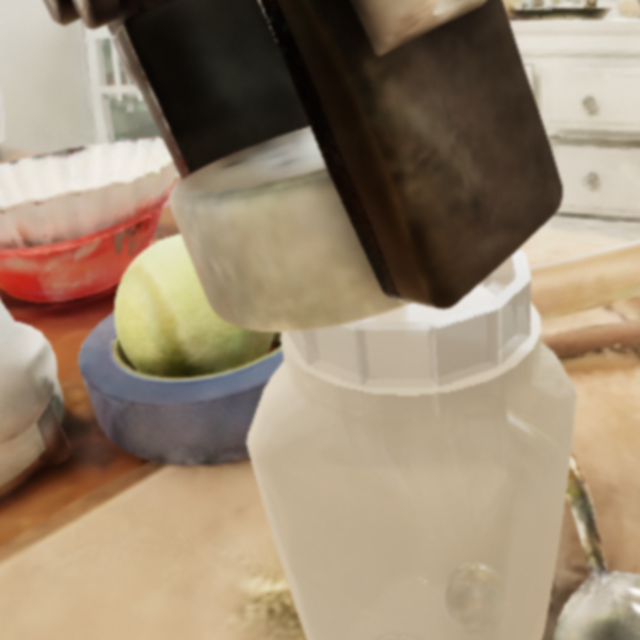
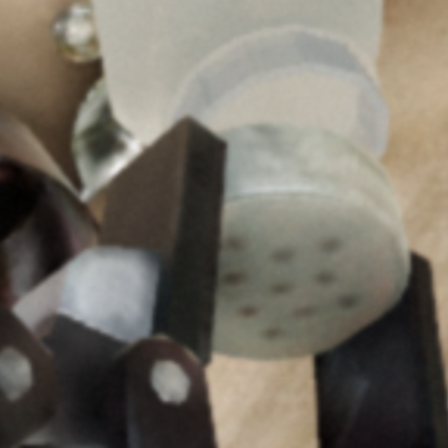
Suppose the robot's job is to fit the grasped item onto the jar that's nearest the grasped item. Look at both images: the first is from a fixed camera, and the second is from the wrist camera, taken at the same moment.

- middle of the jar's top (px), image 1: (406, 269)
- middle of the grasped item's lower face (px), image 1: (361, 256)
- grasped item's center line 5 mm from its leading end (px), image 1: (349, 220)
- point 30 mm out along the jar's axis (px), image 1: (390, 55)
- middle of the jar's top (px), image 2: (288, 151)
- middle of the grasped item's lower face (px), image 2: (270, 212)
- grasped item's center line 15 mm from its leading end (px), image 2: (276, 283)
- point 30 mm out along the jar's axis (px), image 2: (350, 289)
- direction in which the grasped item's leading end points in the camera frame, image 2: [-0.10, -0.55, 0.83]
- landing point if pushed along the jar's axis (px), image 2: (262, 190)
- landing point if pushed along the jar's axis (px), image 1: (364, 293)
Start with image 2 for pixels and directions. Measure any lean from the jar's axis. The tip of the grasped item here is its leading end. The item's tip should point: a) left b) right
a
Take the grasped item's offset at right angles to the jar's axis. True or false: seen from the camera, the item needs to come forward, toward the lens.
True
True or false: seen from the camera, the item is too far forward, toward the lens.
False
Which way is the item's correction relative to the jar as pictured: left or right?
Right
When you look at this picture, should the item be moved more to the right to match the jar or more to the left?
right
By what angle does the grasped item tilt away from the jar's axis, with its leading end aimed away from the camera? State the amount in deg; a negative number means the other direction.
4
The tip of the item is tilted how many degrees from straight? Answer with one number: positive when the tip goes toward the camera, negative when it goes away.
-4°
